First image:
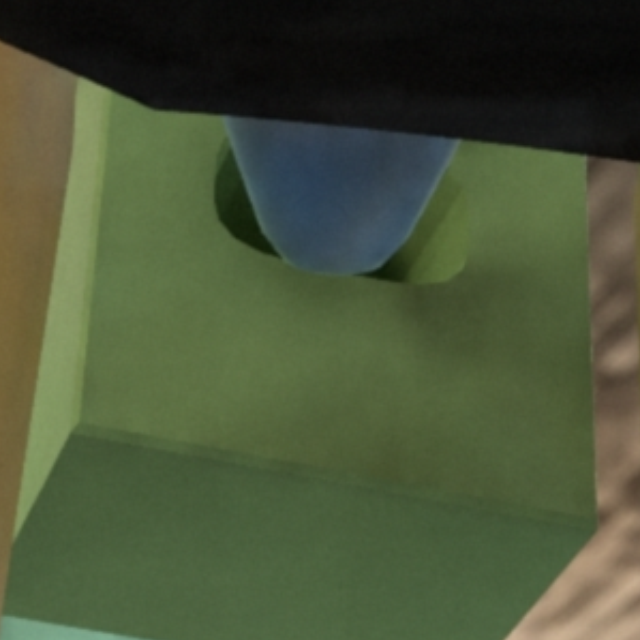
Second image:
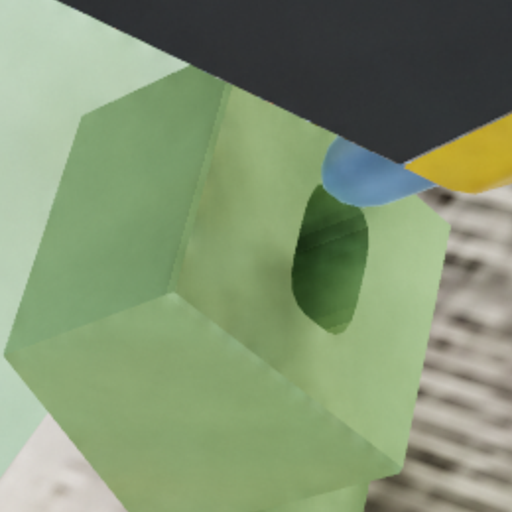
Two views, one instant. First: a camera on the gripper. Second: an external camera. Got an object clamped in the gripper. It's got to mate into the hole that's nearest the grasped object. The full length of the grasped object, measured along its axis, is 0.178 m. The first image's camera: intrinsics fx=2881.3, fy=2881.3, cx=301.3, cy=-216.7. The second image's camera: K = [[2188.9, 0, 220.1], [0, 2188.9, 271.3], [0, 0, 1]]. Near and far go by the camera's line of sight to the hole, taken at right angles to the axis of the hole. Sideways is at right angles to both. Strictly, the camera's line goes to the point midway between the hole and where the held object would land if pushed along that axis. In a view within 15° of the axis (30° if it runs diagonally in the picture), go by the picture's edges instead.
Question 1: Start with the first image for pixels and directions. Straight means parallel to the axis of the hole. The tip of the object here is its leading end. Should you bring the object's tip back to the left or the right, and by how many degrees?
The left, 15°
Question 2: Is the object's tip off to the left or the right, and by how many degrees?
The right, 15°
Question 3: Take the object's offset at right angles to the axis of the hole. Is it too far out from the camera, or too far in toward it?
Too far in toward the camera, 6.4 mm.
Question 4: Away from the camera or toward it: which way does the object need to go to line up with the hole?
away
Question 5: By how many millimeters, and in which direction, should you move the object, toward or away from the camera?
6.4 mm away from the camera
